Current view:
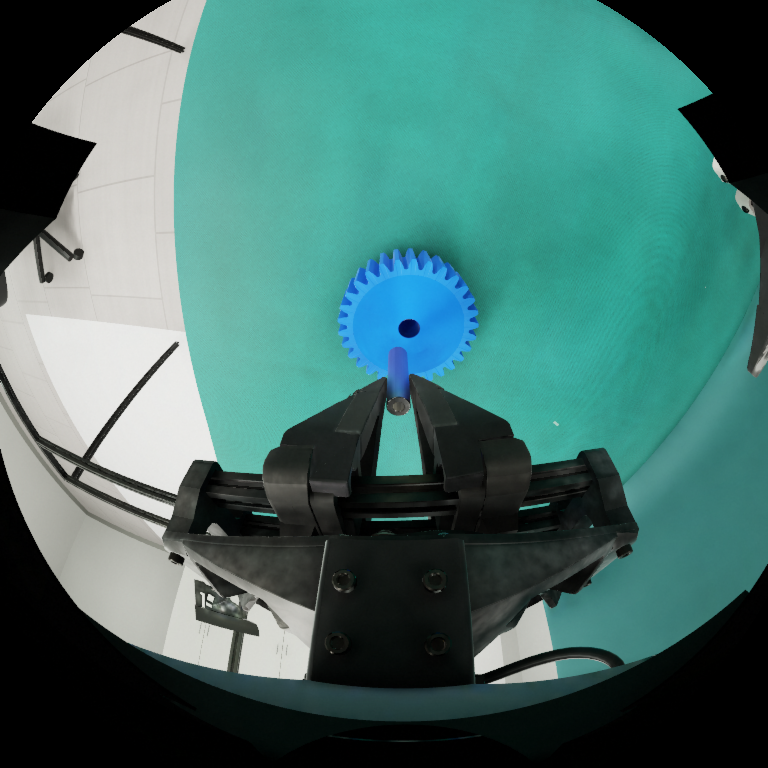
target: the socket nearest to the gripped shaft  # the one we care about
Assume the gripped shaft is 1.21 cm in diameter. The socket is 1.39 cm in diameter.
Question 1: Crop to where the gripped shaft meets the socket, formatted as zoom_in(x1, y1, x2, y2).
zoom_in(340, 300, 460, 420)
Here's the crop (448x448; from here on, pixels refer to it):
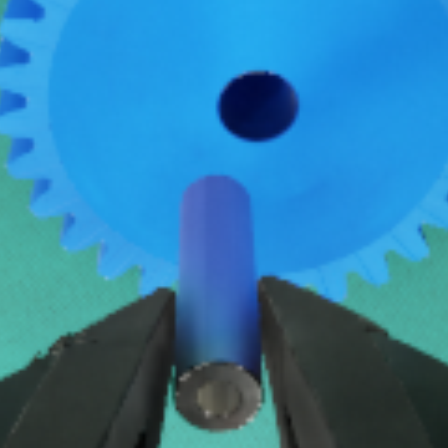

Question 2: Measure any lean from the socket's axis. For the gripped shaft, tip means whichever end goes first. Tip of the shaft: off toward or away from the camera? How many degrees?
Away, 4°

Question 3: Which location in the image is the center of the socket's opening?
[258, 107]

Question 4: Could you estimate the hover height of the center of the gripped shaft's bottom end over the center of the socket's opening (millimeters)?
19.9

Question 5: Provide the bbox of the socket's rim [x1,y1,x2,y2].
[220, 73, 296, 140]

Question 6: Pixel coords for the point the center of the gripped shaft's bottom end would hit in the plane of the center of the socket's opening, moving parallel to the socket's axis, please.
[212, 147]

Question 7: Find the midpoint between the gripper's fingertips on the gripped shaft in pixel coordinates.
[217, 315]

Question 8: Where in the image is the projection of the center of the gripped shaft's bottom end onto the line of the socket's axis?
[265, 162]

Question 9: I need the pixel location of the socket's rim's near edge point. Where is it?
[255, 72]

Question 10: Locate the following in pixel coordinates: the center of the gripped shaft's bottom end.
[216, 204]

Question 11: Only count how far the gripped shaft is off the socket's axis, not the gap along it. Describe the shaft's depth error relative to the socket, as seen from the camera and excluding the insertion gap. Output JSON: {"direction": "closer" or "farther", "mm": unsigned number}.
{"direction": "farther", "mm": 7.6}

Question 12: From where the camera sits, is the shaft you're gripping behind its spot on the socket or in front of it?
Behind
